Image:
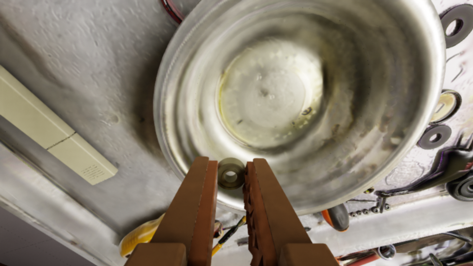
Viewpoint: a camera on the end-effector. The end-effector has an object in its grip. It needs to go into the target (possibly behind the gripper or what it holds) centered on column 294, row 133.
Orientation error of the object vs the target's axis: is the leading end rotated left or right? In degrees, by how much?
Left, 4°
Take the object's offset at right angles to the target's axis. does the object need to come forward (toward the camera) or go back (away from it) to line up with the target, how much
back, 17.2 mm
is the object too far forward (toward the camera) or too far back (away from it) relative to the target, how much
too far forward, 17.2 mm
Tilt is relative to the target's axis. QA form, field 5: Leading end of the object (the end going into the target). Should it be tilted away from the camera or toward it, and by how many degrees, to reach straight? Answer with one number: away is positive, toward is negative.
-10°
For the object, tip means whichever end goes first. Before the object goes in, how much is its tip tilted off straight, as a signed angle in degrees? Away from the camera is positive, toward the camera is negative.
+10°
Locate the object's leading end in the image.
(230, 170)
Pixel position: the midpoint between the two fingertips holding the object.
(230, 175)
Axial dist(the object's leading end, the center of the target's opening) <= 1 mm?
No
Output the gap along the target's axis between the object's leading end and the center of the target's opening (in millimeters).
34.0 mm
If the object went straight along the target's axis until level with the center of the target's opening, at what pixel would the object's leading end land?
(230, 123)
